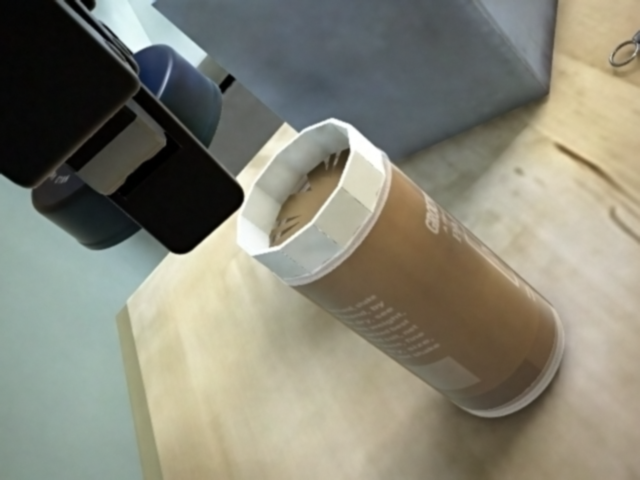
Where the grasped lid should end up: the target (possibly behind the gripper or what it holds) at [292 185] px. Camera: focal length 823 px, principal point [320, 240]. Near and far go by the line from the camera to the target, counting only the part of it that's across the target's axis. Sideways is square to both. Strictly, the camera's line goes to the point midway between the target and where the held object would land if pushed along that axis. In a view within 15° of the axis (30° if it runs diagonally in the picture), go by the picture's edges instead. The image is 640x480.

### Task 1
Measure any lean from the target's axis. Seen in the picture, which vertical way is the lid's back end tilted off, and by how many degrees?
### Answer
Up, 1.7°

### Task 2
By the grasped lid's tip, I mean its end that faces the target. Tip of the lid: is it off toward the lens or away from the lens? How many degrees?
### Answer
Away from the lens, 2.8°

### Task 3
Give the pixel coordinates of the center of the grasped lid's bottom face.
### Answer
[148, 163]

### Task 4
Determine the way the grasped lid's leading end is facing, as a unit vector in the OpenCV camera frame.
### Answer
[0.64, 0.54, 0.54]

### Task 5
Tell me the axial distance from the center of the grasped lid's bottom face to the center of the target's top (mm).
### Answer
36 mm

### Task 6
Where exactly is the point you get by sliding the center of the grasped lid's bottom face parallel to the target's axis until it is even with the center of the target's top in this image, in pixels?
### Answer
[253, 241]
